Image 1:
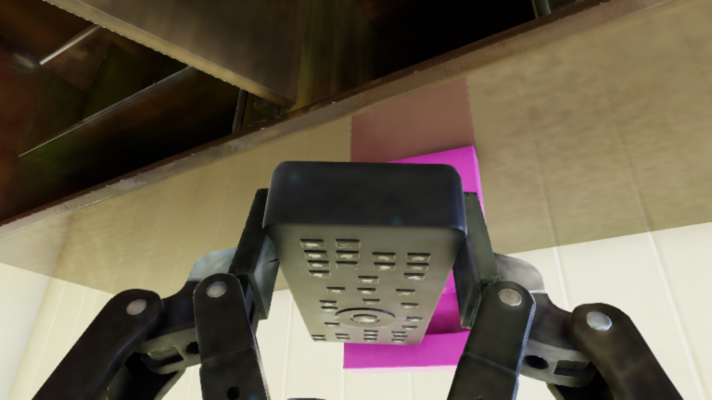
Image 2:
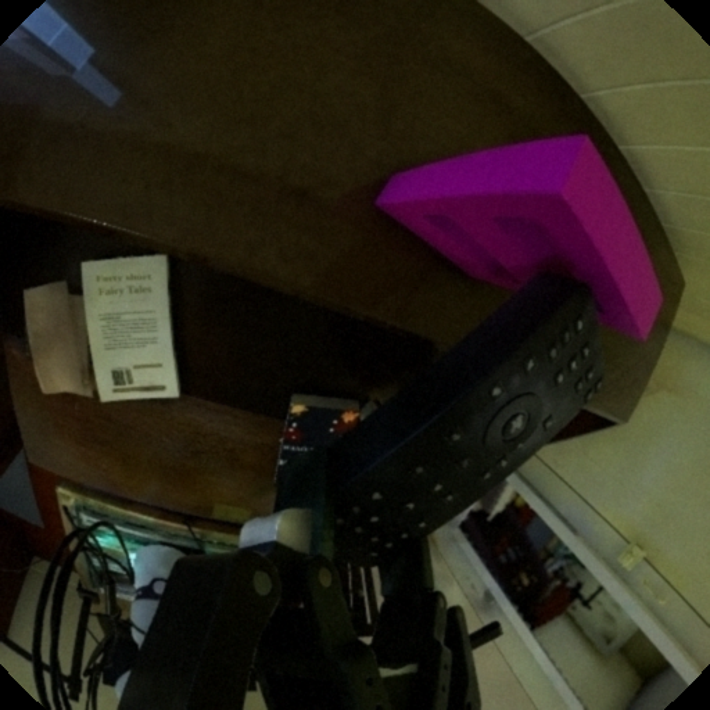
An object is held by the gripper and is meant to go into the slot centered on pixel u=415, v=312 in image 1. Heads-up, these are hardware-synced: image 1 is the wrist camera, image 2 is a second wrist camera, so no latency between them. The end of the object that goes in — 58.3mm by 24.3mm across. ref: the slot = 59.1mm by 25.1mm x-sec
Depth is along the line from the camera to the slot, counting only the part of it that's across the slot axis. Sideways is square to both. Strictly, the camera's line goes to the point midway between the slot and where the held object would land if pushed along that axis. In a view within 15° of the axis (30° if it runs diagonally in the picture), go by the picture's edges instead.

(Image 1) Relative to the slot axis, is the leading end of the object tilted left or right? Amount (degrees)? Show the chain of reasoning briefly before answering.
Leading end at (366, 323)
50 mm back along its center line: (366, 292)
If it were straight, that would be at (328, 299)
The difference has a component of 35.6 px right
At about 2.05 px/mm, that's 35.6 / 2.05 = 17.4 mm
Its tail end leans asin(17.4 / 50) = 20° that way, so its leading end points left
Answer: 20° left
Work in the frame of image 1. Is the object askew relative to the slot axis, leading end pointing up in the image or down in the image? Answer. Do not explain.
Down
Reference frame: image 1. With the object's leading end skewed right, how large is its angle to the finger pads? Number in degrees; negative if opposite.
0
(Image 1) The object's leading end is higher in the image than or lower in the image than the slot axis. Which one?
Lower
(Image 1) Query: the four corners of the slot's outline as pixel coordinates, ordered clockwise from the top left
(365, 294), (467, 285), (472, 332), (365, 338)
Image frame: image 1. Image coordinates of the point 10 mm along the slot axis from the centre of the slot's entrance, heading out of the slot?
(410, 307)
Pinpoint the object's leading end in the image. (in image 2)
(581, 326)
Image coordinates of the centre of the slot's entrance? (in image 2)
(555, 267)
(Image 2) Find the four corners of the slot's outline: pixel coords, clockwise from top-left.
(487, 215), (539, 219), (606, 315), (563, 298)
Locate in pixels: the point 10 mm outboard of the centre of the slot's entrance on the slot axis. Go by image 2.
(543, 289)
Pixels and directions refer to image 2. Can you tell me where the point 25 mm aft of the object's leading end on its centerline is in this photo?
(542, 366)
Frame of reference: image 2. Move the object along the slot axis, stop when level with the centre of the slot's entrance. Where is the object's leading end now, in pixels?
(592, 305)
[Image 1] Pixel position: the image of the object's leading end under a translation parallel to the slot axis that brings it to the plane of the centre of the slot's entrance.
(372, 327)
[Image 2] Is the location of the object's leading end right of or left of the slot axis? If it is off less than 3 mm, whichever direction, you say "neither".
Right
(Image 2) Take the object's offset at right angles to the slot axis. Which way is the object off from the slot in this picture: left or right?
right
